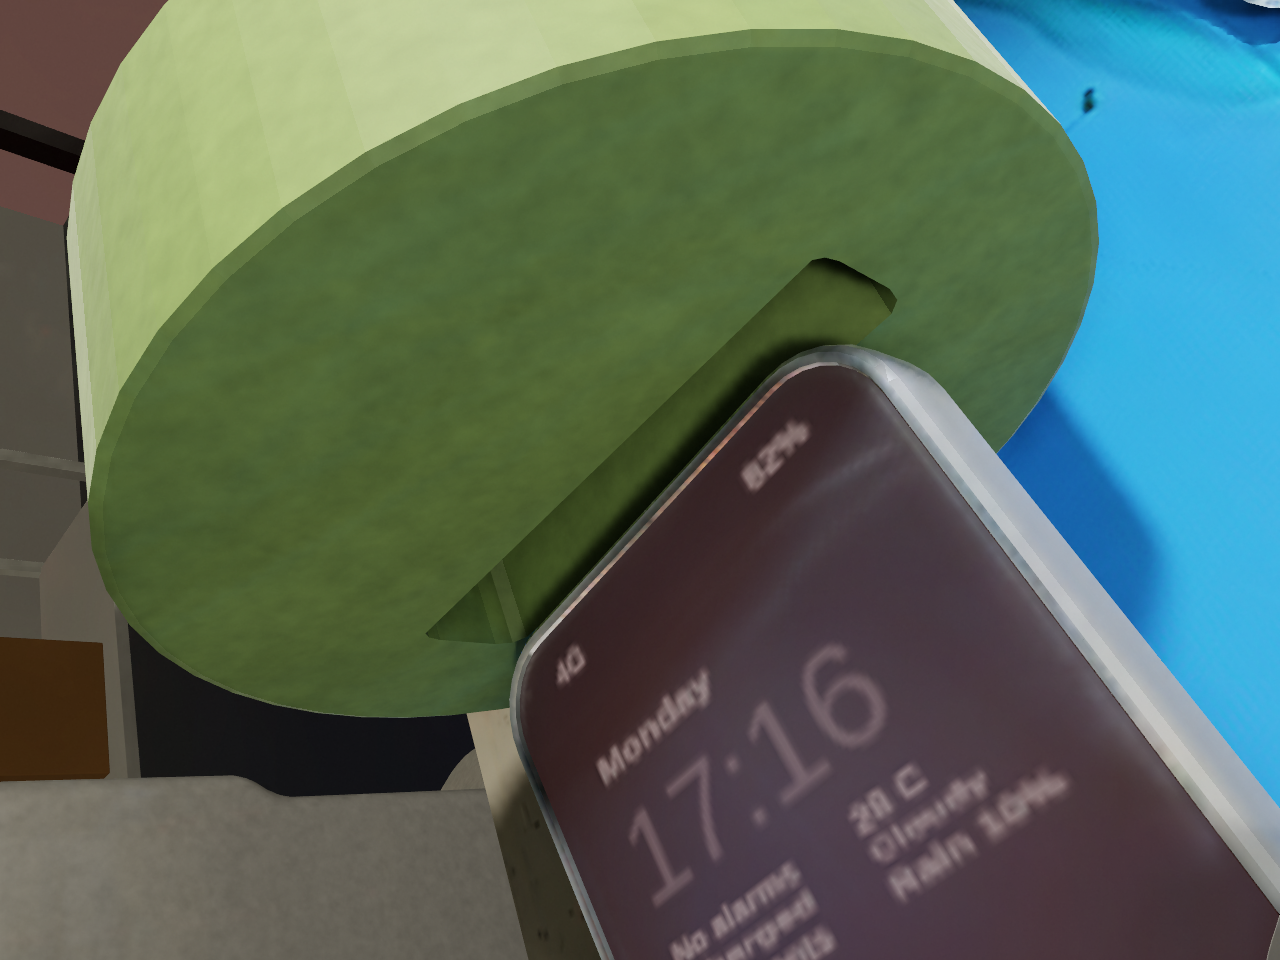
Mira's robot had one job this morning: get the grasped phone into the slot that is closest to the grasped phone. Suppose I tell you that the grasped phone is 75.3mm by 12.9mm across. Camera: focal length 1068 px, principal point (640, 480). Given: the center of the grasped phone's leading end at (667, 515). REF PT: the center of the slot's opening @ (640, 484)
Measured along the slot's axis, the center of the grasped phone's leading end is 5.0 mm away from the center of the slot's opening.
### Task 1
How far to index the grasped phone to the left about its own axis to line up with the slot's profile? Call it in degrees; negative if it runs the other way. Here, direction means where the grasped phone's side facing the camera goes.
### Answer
-2
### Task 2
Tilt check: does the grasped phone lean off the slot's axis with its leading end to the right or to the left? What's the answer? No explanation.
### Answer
left
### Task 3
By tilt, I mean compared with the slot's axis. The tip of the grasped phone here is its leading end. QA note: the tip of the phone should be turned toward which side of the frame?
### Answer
Right
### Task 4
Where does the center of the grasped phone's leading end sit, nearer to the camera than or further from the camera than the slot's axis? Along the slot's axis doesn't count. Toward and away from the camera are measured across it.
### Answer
further
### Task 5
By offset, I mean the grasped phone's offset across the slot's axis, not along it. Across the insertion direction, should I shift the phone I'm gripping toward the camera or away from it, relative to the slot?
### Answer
I should shift it toward the camera.
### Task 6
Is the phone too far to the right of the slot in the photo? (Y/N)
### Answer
Y
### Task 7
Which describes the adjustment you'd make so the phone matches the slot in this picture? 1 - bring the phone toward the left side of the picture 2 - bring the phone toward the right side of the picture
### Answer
1
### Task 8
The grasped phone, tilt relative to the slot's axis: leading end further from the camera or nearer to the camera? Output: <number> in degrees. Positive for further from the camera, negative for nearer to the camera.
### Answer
0
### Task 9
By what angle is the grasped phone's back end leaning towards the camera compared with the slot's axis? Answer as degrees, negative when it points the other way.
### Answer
0
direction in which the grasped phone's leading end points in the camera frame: [-0.41, -0.75, 0.52]
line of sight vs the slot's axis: 59°
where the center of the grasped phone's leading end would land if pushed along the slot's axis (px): (654, 484)
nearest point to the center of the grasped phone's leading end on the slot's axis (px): (653, 515)
